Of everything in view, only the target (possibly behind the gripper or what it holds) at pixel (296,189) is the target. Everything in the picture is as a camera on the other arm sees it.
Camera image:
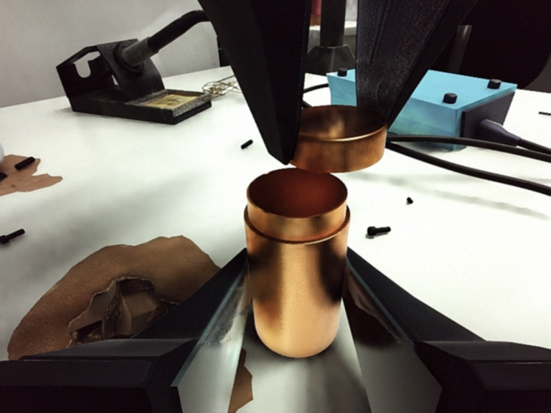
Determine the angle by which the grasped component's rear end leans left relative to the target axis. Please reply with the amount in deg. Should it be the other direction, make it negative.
1
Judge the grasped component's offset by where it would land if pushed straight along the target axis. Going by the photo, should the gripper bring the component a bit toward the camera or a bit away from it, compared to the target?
A bit toward the camera, 16.1 mm.
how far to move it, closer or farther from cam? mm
closer, 16.1 mm
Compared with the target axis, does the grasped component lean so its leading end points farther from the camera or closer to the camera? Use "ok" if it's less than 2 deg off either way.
ok
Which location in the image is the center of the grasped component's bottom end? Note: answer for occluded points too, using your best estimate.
(331,149)
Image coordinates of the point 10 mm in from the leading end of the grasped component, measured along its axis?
(332,120)
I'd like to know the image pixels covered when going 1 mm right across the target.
3.3
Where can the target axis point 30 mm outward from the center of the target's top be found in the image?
(296,86)
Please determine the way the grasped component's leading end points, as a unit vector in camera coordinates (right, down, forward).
[0.06, 0.83, 0.55]
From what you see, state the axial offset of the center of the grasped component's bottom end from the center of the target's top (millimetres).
6.1 mm
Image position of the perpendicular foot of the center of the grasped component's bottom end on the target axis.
(296,171)
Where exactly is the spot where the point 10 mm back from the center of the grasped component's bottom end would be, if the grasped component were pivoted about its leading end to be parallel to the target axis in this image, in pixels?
(332,120)
